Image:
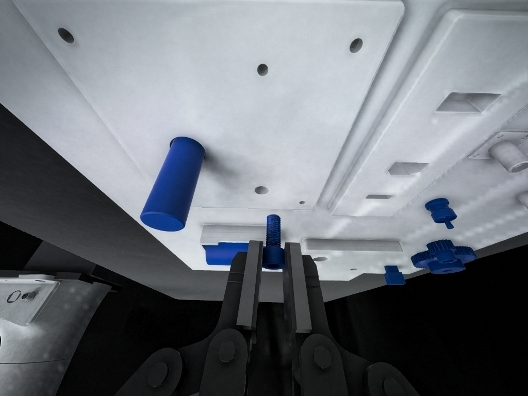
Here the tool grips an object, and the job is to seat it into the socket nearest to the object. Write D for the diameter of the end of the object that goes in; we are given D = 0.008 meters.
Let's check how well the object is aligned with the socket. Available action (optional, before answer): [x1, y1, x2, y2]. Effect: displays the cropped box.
[220, 150, 340, 270]
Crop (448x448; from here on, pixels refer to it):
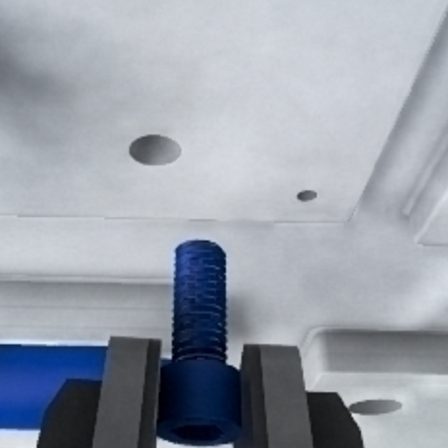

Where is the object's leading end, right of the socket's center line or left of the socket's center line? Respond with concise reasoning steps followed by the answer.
Leading end at [200, 252], socket at [155, 151]
Gap along the axis ≈ 20.0 mm
Pushed straight in, it lands at [198, 151]
Its miss has a component of 43.3 px right
Scale that way ≈ 5.75 px/mm
Offset = 43.3 / 5.75 = 7.5 mm
Answer: Right

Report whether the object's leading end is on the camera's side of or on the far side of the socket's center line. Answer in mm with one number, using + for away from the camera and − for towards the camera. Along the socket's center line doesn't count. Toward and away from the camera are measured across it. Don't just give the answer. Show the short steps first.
Leading end at [200, 252], socket at [155, 151]
Gap along the axis ≈ 20.0 mm
Pushed straight in, it lands at [198, 151]
Its miss has a component of 0.2 px towards the camera
Scale that way ≈ 3.44 px/mm
Offset = 0.2 / 3.44 = 0.1 mm
Answer: -0.1

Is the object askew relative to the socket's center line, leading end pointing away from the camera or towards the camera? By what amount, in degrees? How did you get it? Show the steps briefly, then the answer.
Leading end at [200, 252]
20 mm back along its center line: [199, 374]
If it were straight, that would be at [202, 376]
The difference has a component of 2.0 px towards the camera
At about 2.39 px/mm, that's 2.0 / 2.39 = 0.8 mm
Its rear end leans asin(0.8 / 20) = 2° that way, so its leading end points away from the camera
Answer: Away, 2 deg

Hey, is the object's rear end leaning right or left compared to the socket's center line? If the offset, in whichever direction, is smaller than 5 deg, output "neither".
neither

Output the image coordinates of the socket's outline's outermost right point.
[181, 151]

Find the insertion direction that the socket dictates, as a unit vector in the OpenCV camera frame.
[0.01, -0.82, 0.57]

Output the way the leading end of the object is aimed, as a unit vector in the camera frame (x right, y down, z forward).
[0.04, -0.80, 0.60]
